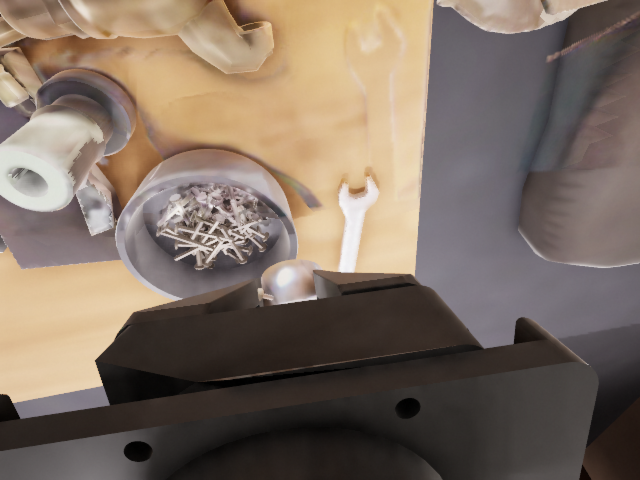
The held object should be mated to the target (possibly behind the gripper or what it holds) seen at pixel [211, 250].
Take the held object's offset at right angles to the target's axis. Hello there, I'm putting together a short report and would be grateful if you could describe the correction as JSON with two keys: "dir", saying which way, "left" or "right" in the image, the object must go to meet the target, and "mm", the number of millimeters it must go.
{"dir": "left", "mm": 35.8}

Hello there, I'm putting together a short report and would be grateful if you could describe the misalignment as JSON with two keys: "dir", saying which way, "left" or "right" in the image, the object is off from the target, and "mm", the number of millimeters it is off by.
{"dir": "right", "mm": 35.8}

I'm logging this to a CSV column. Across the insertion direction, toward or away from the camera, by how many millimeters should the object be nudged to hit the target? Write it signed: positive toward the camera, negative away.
9.8

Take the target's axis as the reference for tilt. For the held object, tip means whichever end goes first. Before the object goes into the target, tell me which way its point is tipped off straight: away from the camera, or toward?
Toward

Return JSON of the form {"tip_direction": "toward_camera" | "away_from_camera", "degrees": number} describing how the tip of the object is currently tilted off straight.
{"tip_direction": "toward_camera", "degrees": 12}

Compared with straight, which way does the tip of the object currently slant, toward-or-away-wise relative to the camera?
Toward the camera
